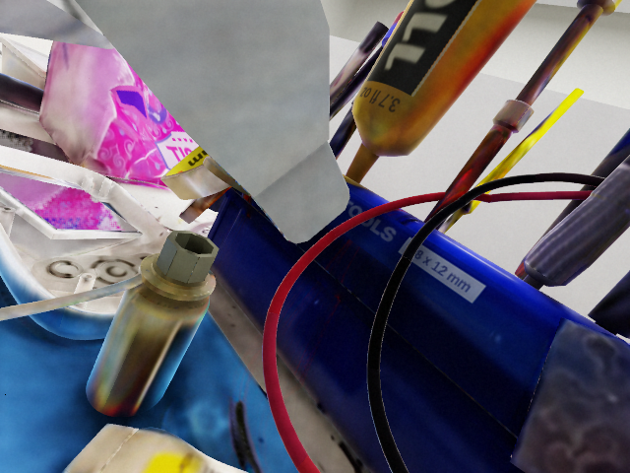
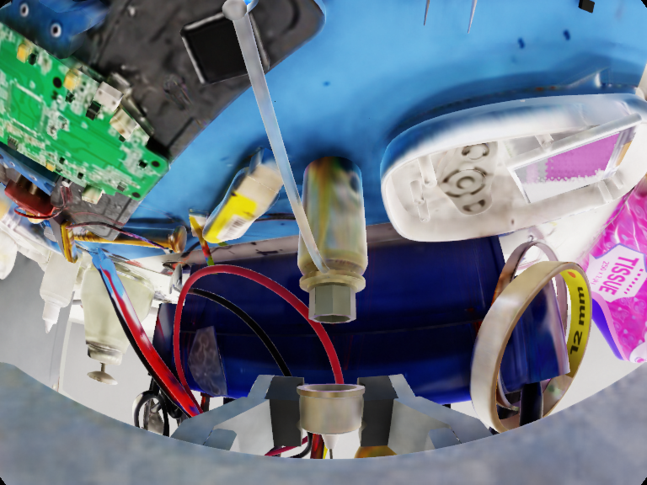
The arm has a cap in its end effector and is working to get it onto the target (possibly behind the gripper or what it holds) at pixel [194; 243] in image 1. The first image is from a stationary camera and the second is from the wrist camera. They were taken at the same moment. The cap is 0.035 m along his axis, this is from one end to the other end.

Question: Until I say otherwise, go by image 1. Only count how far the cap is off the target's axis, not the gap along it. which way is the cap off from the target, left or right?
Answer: right
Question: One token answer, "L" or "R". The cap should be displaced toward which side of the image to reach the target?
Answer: L
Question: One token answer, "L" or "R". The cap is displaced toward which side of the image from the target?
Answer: R
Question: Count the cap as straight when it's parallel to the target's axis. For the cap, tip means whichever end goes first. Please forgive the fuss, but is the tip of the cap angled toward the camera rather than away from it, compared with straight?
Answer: Yes
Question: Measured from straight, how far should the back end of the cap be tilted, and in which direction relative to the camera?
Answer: 2°, toward the camera
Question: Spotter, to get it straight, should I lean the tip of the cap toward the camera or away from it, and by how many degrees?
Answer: Away from the camera, 2°
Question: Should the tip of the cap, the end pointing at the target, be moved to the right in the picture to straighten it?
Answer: Yes
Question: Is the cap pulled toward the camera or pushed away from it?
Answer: pushed
